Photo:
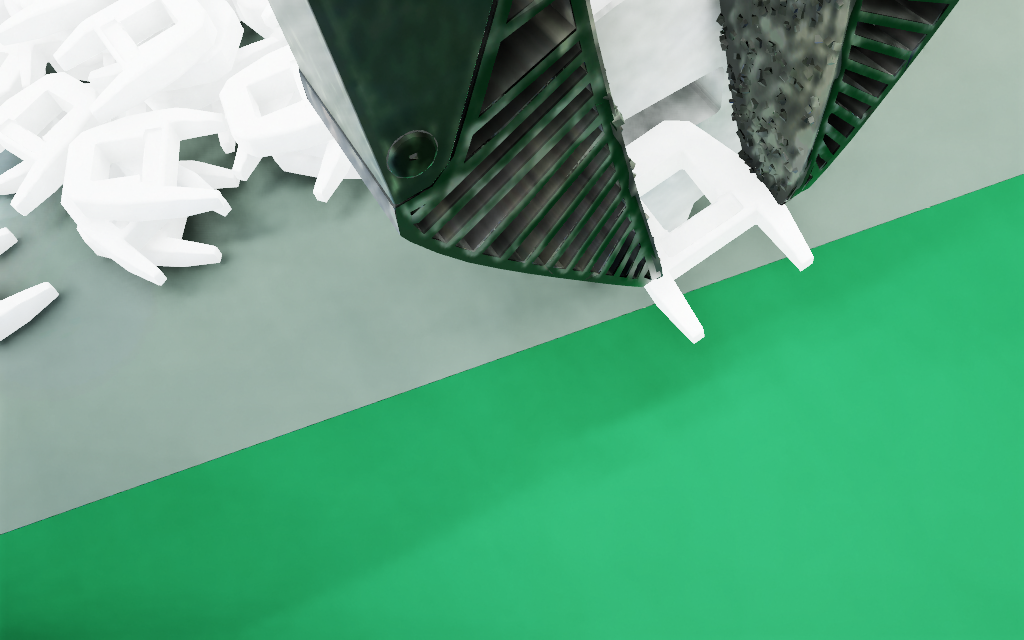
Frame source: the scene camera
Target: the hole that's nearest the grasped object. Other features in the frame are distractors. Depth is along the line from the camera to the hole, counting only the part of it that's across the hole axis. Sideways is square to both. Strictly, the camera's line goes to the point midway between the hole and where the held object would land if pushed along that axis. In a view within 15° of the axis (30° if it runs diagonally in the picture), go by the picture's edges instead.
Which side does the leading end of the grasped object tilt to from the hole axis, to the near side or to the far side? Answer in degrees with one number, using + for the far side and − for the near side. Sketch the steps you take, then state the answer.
Leading end at (635, 149)
20 mm back along its center line: (712, 246)
If it were straight, that would be at (712, 238)
The difference has a component of 6.7 px to the far side
At about 2.81 px/mm, that's 6.7 / 2.81 = 2.4 mm
Its tail end leans asin(2.4 / 20) = 7° that way, so its leading end points to the near side
Answer: -7
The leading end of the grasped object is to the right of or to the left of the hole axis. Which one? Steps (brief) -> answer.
Leading end at (635, 149), hole at (652, 127)
Gap along the axis ≈ 2.0 mm
Pushed straight in, it lands at (628, 140)
Its miss has a component of 26.9 px left
Scale that way ≈ 6.57 px/mm
Offset = 26.9 / 6.57 = 4.1 mm
Answer: Left
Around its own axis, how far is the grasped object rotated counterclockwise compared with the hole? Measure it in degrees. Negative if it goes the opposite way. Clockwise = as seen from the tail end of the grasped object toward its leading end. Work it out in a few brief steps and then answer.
Across its leading end, its midline runs from (596, 175) to (674, 122)
Matched to the hole, that would run from (595, 171) to (674, 126)
So it's rolled about 10° counterclockwise
Answer: +10
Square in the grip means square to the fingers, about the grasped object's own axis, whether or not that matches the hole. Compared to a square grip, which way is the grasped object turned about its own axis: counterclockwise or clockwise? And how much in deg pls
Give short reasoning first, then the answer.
Across its leading end, its midline runs from (596, 175) to (674, 122)
Square in the fingers, that would run from (595, 172) to (674, 126)
So it's rolled about 9° counterclockwise
Answer: 9 deg counterclockwise
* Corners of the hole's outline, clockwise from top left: (578, 146), (725, 63), (720, 111), (582, 189)
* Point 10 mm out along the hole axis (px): (690, 169)
